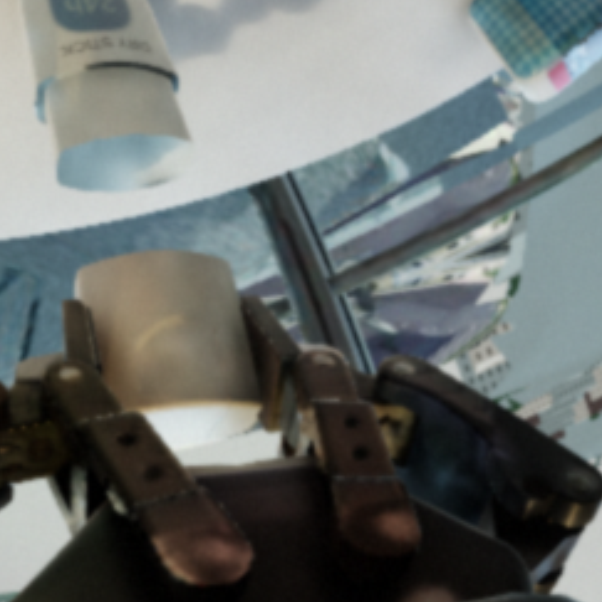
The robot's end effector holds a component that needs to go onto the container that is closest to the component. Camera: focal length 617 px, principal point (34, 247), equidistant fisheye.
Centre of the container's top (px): (126, 165)
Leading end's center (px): (152, 281)
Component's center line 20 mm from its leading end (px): (162, 342)
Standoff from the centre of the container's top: 27.4 mm
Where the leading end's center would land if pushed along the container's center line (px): (133, 204)
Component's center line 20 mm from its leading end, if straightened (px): (167, 344)
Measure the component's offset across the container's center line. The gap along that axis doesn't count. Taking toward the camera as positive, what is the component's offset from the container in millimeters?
-20.2 mm
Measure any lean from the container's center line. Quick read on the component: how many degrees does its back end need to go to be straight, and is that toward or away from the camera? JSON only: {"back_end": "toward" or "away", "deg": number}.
{"back_end": "away", "deg": 6.8}
